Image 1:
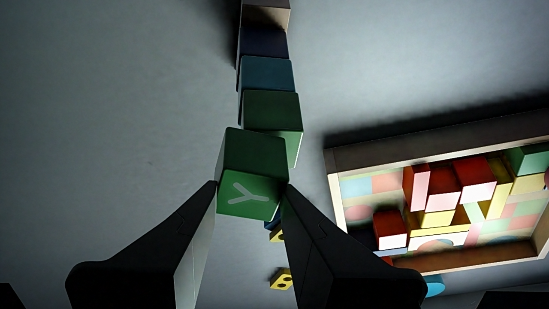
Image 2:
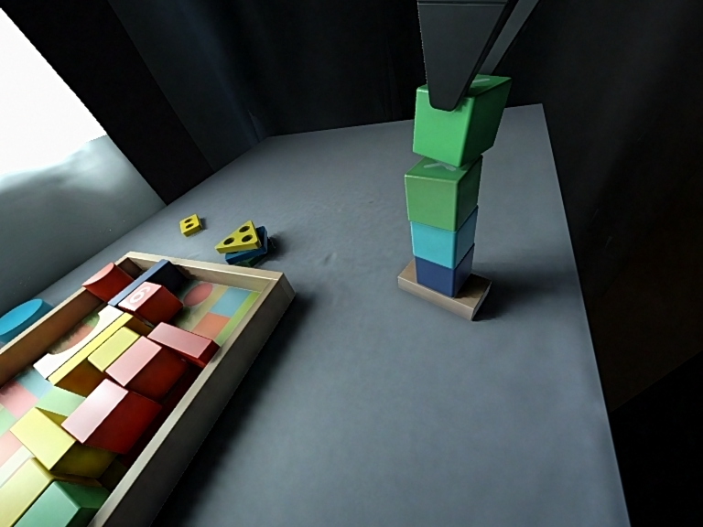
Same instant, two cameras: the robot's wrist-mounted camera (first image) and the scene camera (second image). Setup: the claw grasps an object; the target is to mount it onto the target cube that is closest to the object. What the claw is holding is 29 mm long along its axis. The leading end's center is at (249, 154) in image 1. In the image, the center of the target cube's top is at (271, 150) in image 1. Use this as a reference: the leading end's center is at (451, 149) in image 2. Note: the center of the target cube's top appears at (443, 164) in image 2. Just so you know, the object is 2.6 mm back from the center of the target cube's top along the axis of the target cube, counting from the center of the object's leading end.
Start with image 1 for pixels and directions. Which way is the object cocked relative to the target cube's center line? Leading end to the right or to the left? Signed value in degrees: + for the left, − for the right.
-0.4
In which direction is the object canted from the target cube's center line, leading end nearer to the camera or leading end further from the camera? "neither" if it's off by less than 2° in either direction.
Further
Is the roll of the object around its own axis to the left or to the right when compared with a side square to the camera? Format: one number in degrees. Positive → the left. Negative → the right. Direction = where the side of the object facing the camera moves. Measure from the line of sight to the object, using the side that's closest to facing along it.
-14.1
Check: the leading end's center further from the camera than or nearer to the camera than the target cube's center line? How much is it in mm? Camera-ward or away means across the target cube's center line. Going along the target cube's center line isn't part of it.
Nearer, 0.8 mm
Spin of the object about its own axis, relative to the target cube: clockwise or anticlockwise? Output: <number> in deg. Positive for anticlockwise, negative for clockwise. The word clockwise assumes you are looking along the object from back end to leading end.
-10.4
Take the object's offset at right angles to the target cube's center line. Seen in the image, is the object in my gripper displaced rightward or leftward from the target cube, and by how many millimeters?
Leftward, 10.9 mm
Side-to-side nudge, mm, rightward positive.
10.9 mm
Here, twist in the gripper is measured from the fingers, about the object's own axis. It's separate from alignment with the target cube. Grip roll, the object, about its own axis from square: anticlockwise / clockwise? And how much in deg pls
Clockwise, 10.8°
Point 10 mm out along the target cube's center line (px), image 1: (272, 165)
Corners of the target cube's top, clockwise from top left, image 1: (243, 128), (304, 130), (295, 169), (240, 168)
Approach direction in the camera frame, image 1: [-0.06, -0.74, 0.67]
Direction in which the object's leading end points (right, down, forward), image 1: [-0.05, -0.65, 0.76]
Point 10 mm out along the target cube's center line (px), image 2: (443, 143)
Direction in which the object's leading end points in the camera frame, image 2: [0.11, 0.67, 0.73]
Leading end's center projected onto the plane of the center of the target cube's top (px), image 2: (451, 154)
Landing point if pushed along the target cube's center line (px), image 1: (249, 150)
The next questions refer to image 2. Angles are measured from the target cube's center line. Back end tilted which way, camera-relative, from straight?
Toward the camera.
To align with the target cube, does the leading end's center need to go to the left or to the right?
Left
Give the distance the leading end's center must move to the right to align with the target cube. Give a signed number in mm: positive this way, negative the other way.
-4.1
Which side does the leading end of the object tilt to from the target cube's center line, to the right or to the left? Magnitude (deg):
Left, 7.5°
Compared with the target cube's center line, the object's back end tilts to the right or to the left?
Right
